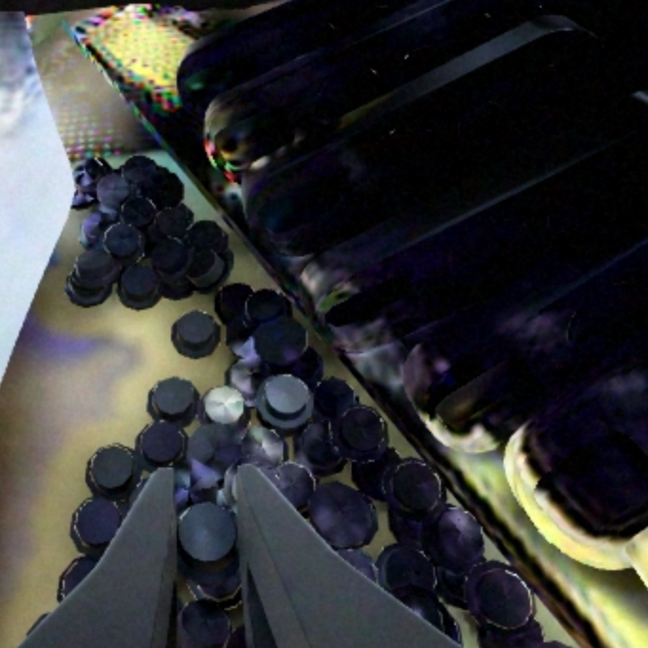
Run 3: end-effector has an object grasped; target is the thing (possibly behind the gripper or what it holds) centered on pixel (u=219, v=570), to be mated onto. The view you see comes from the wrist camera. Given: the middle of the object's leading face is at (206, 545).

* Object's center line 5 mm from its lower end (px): (207, 531)
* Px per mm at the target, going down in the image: 5.6
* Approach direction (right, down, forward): [0.02, 0.62, 0.78]
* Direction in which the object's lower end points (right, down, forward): [0.00, 0.76, 0.66]

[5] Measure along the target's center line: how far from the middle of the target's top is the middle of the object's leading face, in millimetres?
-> Hard to tell when looking along the axis: roughly 23 to 39 mm. A look from the side would help.
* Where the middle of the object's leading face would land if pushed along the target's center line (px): (205, 580)

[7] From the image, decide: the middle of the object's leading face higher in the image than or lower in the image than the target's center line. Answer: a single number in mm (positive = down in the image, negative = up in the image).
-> 1.7

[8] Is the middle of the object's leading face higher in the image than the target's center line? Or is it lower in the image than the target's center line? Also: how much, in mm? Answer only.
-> 1.7 mm lower

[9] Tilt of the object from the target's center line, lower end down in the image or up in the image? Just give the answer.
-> Down
